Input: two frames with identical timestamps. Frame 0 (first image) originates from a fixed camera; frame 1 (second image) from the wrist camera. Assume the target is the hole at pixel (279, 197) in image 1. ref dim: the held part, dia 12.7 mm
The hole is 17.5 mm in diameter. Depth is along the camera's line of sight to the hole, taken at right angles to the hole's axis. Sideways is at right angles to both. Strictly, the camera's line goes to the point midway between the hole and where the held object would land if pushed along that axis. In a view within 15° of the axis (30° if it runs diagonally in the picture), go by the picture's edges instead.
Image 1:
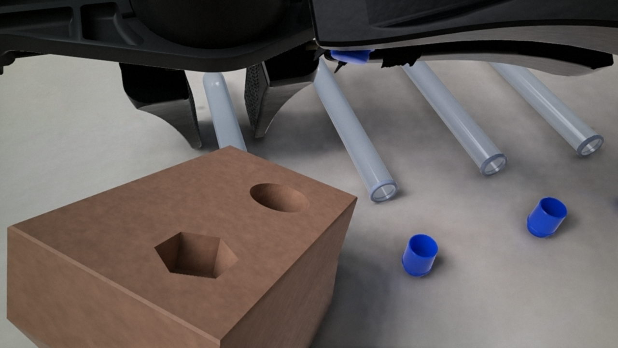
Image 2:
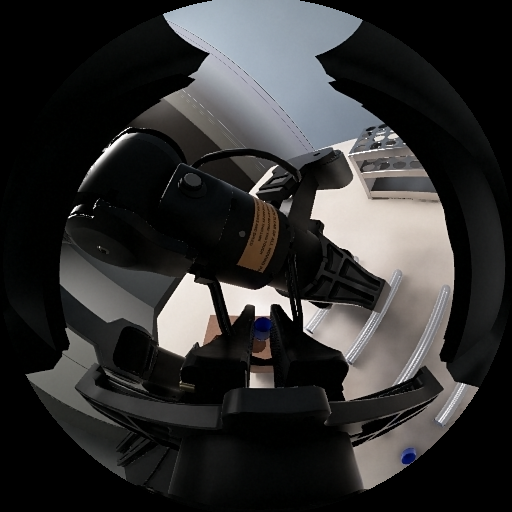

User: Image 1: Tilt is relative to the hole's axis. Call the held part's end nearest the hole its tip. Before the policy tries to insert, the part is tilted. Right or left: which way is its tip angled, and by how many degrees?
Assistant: Right, 3 degrees
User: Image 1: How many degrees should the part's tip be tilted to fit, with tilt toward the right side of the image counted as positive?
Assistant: -3°
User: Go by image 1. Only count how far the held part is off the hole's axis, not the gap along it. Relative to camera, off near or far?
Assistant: Far
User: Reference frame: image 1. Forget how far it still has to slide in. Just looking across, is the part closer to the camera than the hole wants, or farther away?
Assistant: farther away
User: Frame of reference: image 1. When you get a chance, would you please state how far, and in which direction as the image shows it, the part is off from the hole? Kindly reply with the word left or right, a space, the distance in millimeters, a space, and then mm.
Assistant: right 9 mm
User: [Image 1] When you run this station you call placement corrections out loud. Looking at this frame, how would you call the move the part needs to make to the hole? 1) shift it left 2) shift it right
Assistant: 1
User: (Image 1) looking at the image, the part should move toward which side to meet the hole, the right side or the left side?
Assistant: the left side
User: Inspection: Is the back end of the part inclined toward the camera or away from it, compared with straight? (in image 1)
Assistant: The back end is inclined 14° away from the camera.
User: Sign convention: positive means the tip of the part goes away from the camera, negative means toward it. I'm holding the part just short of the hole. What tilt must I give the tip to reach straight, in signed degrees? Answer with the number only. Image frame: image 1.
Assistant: 14
